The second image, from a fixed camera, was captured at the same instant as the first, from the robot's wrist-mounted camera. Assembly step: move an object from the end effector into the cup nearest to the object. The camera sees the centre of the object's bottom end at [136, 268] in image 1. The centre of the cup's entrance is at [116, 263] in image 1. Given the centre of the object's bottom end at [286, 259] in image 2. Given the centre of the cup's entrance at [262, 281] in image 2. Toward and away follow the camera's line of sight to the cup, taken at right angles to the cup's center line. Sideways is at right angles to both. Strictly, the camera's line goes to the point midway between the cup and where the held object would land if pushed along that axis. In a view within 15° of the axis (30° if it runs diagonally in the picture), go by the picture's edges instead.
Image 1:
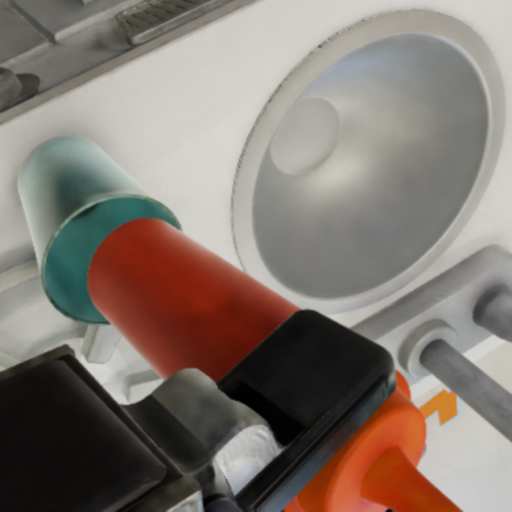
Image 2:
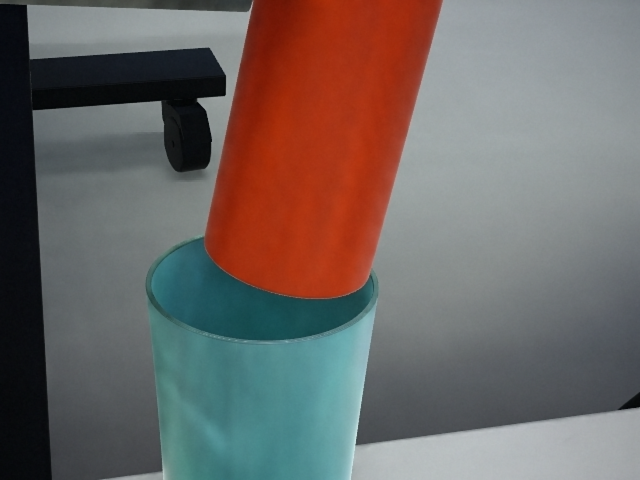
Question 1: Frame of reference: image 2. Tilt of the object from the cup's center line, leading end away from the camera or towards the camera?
Towards

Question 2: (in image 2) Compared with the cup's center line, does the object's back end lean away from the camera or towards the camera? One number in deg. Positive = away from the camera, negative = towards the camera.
3.2

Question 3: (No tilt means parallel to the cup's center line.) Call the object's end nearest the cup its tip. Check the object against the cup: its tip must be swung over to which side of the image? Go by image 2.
Right

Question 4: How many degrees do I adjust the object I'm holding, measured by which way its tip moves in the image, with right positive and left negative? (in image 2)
10.4°
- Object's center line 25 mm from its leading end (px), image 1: [181, 305]
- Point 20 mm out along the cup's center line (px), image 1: [138, 298]
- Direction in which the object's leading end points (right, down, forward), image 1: [-0.51, -0.31, 0.80]
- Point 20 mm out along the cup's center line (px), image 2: [264, 193]
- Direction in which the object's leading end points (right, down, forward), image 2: [-0.22, 0.88, 0.42]
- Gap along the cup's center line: 0.0054 m
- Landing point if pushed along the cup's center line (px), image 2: [285, 282]
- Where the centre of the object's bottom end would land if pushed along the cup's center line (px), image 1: [130, 259]
